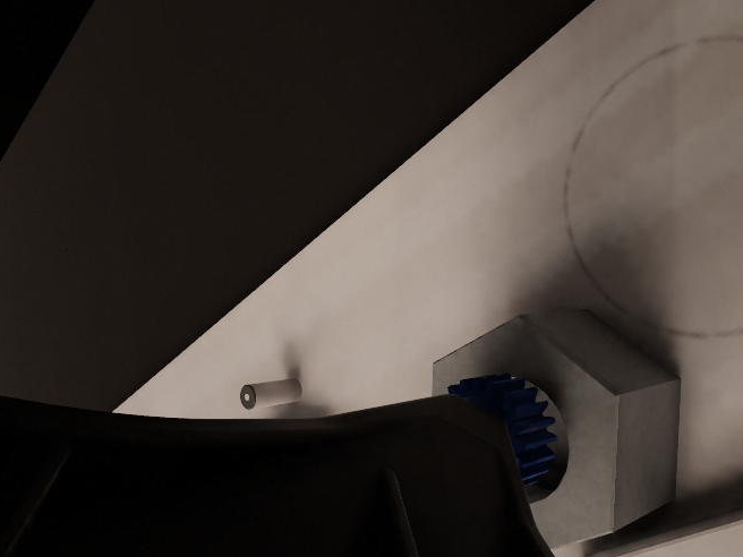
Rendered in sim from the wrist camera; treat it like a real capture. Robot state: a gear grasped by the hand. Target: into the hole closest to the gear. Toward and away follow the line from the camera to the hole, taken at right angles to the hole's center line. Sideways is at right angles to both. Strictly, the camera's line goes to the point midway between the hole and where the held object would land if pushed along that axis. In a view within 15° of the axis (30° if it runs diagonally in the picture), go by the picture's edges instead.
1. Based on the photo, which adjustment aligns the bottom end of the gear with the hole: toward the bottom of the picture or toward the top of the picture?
down
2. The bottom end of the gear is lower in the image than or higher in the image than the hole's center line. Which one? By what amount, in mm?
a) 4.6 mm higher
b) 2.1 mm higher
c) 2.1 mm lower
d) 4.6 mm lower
b
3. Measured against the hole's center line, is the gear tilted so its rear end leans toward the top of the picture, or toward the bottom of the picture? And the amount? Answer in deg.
up, 1°
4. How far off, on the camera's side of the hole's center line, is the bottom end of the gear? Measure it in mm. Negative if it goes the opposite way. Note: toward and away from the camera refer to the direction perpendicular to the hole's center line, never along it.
2.9
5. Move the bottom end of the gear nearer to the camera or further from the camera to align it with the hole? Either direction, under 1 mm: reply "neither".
further
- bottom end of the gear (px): (508, 429)
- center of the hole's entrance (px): (512, 439)
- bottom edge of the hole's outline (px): (532, 503)
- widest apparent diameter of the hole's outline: 130 px
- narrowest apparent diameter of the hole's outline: 102 px
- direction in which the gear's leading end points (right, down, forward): [0.69, 0.01, 0.72]
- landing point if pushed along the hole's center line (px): (520, 426)
